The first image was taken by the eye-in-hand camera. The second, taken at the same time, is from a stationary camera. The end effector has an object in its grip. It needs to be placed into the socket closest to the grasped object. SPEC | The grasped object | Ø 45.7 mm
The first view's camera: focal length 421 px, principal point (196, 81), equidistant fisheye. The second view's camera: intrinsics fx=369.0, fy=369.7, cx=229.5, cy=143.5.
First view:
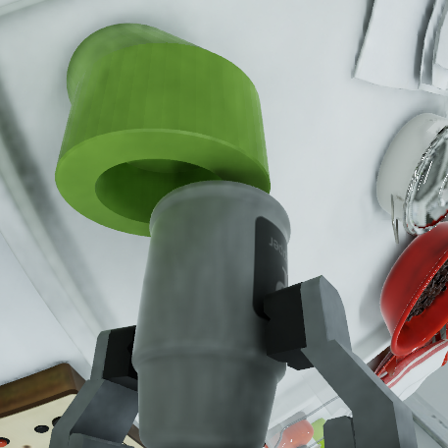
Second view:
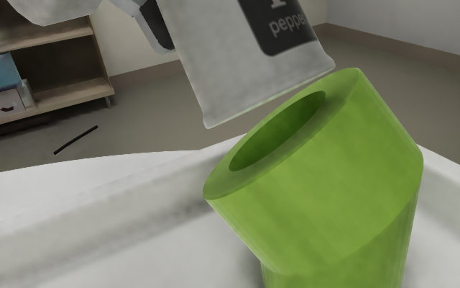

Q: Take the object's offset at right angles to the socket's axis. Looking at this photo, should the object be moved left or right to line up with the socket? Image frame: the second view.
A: It should be moved left.
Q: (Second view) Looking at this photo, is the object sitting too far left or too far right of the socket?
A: It's sitting too far right.
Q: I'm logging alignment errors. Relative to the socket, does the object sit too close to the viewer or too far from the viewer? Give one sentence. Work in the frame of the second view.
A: It sits too close to the viewer.
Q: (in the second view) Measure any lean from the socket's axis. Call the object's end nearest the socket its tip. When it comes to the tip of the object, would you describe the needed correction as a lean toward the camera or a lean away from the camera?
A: Away
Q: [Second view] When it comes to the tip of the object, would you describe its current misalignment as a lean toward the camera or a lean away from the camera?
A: Toward
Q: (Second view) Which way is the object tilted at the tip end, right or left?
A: Left
